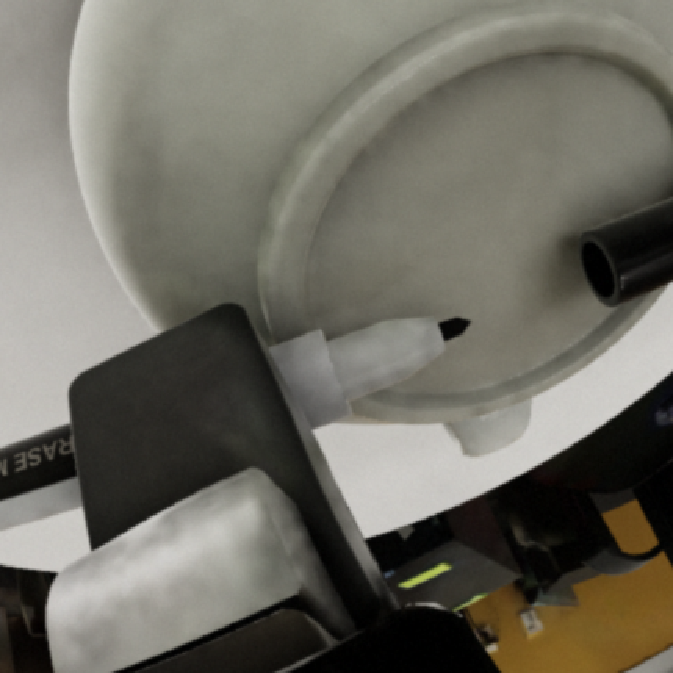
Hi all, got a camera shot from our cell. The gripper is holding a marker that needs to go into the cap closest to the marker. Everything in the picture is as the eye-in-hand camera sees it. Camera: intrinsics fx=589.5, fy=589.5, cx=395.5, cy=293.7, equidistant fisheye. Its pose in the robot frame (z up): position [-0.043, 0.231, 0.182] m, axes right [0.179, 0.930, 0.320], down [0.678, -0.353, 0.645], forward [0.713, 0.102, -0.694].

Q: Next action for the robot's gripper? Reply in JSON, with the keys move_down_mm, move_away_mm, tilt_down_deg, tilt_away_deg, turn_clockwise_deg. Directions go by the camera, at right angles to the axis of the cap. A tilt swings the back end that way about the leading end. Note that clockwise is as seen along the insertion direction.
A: {"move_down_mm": -0.1, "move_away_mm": 2.5, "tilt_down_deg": 0, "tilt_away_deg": 1, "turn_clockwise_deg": 0}
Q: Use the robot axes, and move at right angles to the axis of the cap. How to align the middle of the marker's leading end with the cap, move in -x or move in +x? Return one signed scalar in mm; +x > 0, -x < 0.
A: 1.9
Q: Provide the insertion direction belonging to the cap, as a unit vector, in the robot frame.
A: [0.00, 1.00, 0.01]
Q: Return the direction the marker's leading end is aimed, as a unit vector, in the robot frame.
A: [0.01, 1.00, 0.00]
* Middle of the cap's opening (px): (597, 269)
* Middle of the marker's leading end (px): (471, 320)
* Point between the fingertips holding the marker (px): (188, 390)
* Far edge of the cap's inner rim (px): (586, 274)
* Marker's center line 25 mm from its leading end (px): (259, 400)
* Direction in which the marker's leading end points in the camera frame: [0.93, -0.34, 0.11]
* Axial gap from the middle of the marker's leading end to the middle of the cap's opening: 17.7 mm
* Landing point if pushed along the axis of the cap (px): (606, 267)
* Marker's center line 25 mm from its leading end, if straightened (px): (260, 400)
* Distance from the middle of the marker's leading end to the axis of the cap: 2.5 mm
